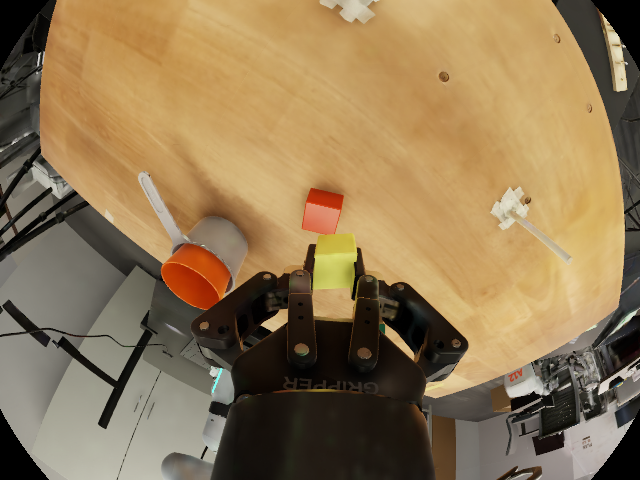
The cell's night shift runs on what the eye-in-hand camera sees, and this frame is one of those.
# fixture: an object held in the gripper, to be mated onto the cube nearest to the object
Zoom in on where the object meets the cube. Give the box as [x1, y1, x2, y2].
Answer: [280, 170, 430, 320]
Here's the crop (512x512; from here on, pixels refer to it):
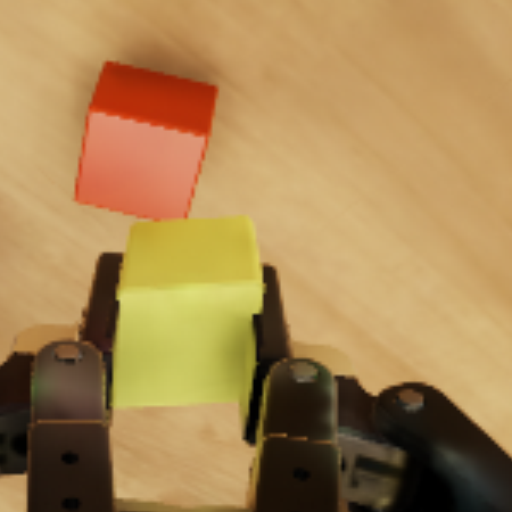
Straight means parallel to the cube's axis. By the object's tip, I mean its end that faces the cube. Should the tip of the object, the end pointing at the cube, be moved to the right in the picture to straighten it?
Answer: Yes
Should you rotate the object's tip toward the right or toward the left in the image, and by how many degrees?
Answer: Toward the right, 3°
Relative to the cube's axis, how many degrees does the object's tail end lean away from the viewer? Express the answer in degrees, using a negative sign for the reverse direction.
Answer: -16
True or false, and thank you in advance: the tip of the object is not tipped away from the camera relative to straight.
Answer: False
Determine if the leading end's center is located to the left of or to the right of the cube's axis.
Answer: Right
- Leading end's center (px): (184, 272)
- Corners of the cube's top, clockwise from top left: (86, 107), (210, 135), (185, 230), (71, 203)
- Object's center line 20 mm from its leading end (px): (183, 314)
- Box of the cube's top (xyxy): [71, 107, 210, 230]
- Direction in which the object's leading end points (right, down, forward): [0.06, -0.40, 0.91]
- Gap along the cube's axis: 37.9 mm
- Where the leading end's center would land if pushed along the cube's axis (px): (200, 180)
